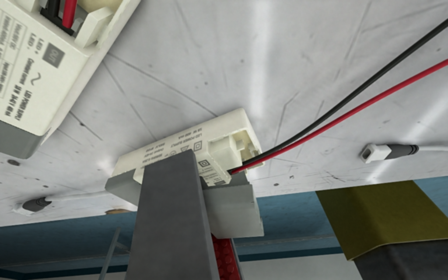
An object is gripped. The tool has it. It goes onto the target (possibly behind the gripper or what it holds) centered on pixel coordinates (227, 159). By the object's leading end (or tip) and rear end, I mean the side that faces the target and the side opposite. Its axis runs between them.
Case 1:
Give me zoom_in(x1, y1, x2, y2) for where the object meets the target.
zoom_in(170, 140, 280, 250)
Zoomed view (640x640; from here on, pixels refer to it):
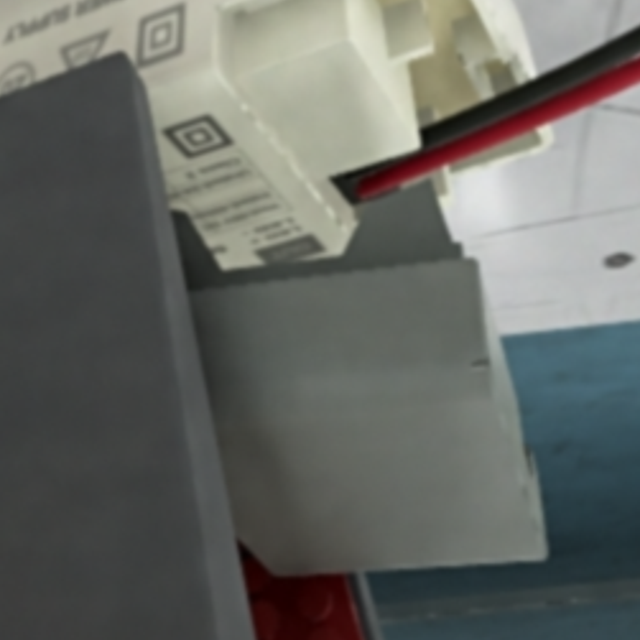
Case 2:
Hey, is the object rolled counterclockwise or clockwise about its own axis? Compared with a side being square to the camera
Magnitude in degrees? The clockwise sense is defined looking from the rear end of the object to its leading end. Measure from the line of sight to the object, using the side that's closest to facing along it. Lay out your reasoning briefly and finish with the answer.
Across its leading end, its midline runs from (229, 313) to (467, 285)
Square to the camera, that would run from (223, 300) to (468, 299)
So it's rolled about 13° counterclockwise
Final answer: 13 degrees counterclockwise
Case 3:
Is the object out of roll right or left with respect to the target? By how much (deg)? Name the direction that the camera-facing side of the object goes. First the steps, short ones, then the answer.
Across its leading end, its midline runs from (229, 313) to (467, 285)
Matched to the target, that would run from (237, 323) to (461, 274)
So it's rolled about 11° right
Final answer: 11 degrees right
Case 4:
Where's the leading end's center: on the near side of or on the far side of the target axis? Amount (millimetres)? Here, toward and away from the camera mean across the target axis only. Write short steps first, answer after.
Leading end at (345, 299), target at (332, 115)
Gap along the axis ≈ 20.4 mm
Pushed straight on, it lands at (330, 118)
Its miss has a component of 3.3 px to the far side
Scale that way ≈ 6.04 px/mm
Offset = 3.3 / 6.04 = 0.5 mm
Final answer: 0.5 mm to the far side
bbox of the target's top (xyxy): [230, 36, 424, 182]
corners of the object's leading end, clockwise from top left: (159, 207), (432, 170), (493, 373), (282, 394)
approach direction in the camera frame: [-0.06, -0.71, 0.70]
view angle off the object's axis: 62 degrees
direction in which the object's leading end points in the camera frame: [0.01, -0.71, 0.70]
